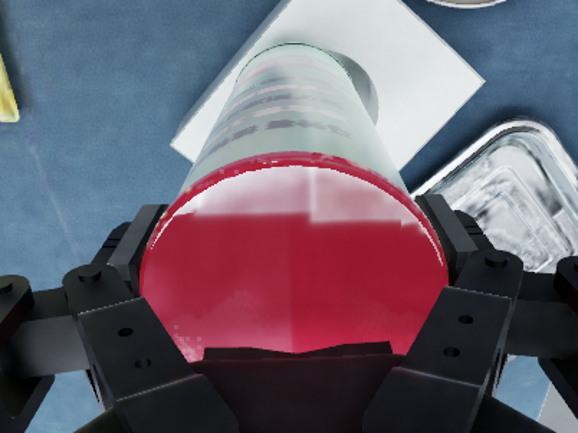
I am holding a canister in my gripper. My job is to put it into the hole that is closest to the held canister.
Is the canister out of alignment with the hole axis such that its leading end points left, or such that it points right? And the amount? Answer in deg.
0 degrees

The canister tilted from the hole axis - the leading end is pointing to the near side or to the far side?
Far side

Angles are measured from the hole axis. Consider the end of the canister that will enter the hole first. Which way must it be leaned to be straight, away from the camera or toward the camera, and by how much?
Toward the camera, 5°

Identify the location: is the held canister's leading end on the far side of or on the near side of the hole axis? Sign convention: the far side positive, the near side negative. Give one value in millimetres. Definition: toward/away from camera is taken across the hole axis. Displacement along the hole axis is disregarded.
-5.9

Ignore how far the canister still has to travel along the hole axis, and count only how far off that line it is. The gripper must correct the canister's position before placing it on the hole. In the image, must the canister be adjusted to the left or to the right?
To the right

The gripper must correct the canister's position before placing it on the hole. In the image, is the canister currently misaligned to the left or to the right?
To the left
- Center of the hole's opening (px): [316, 110]
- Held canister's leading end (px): [293, 104]
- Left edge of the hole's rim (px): [254, 115]
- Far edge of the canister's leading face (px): [299, 163]
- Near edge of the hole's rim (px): [311, 49]
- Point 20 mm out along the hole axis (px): [318, 122]
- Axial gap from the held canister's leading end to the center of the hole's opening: 3.8 mm
